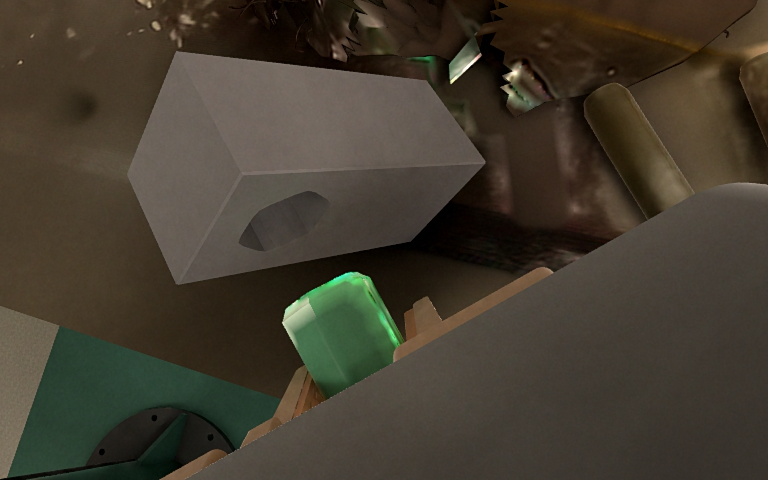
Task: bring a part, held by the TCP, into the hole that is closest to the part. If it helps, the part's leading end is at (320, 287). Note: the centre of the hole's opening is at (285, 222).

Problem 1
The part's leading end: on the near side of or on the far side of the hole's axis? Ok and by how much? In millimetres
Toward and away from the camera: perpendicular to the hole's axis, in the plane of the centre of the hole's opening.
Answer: far side, 4.2 mm

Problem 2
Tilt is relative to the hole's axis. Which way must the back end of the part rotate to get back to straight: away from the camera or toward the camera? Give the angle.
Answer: Toward the camera, 11°

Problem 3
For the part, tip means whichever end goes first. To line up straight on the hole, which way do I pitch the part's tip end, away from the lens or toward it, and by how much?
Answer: Away from the lens, 11°
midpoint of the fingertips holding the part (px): (374, 355)
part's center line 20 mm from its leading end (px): (359, 358)
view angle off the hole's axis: 64°
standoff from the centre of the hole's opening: 18.4 mm
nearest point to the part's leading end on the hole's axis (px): (318, 282)
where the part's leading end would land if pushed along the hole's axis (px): (288, 229)
